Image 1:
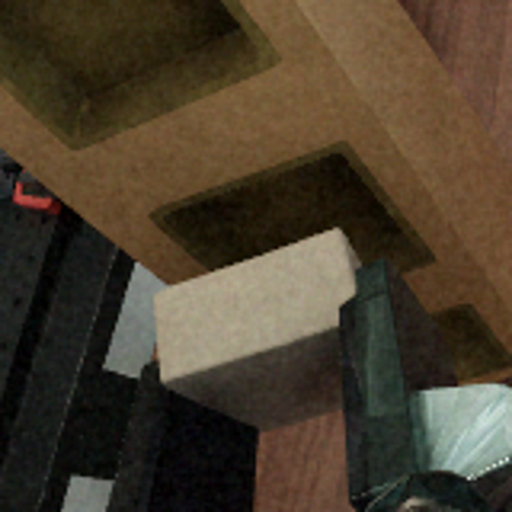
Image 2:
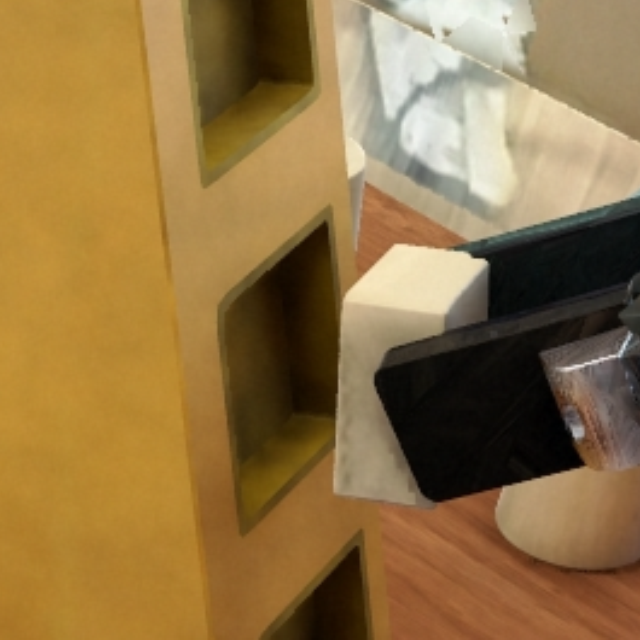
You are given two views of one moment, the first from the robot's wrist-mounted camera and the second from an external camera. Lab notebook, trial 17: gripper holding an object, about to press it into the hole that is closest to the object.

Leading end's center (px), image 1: (277, 304)
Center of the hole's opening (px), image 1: (295, 241)
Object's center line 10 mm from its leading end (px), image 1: (287, 360)
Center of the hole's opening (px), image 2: (286, 368)
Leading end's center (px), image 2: (363, 367)
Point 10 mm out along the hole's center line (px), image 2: (349, 376)
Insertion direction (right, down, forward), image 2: [-0.87, -0.09, 0.48]
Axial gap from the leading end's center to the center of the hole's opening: 13.2 mm
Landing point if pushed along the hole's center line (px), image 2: (280, 357)
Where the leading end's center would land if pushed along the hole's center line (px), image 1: (280, 236)
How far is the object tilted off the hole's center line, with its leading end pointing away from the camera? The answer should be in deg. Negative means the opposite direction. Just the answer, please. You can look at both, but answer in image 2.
-12
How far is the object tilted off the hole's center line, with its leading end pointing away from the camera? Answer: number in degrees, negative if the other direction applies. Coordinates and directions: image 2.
-12
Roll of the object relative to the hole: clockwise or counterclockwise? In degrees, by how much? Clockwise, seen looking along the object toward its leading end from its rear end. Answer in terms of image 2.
10° clockwise
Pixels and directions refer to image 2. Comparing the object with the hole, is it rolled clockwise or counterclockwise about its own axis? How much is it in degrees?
10° clockwise
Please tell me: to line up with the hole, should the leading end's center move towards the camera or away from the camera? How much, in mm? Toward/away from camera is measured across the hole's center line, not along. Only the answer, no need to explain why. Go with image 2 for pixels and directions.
2.5 mm away
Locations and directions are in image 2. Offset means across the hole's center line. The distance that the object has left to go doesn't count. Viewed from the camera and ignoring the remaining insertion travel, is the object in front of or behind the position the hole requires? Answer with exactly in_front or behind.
in_front
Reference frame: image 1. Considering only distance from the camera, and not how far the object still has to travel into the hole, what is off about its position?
It is too close to the camera
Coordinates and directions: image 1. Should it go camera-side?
No.
